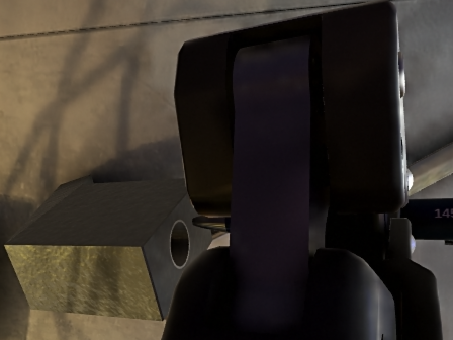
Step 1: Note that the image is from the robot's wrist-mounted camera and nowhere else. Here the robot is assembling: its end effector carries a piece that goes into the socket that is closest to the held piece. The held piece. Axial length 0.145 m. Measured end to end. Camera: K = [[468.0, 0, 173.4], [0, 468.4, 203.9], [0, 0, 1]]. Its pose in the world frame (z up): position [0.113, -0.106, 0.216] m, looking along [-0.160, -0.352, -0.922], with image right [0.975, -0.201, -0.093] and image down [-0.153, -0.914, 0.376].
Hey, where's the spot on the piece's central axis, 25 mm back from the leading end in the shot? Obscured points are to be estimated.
[259, 220]

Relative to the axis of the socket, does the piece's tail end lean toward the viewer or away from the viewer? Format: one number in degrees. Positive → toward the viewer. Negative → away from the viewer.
1.0

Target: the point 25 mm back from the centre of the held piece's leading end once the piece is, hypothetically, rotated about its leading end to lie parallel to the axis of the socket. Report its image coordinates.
[259, 220]

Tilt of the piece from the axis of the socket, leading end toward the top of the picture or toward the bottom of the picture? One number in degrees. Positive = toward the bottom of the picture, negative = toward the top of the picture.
-0.1

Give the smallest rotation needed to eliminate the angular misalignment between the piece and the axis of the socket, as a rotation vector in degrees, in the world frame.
[0, 1, 0]

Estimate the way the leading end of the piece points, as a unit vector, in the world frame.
[-0.95, -0.01, -0.33]

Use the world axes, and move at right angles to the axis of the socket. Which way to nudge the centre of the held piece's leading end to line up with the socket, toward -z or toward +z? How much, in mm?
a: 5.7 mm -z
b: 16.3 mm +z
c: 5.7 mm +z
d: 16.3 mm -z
c

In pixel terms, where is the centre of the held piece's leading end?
[193, 221]

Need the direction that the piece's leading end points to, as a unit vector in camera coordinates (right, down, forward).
[-0.89, 0.03, 0.45]

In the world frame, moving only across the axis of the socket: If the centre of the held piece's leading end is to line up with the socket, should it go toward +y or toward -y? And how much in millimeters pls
6.3 mm -y

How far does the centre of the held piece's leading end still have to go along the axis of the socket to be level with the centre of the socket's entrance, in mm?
4.5 mm

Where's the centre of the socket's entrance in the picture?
[180, 244]

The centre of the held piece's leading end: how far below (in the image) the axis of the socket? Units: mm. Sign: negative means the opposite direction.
-8.4

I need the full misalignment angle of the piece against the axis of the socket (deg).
1.0
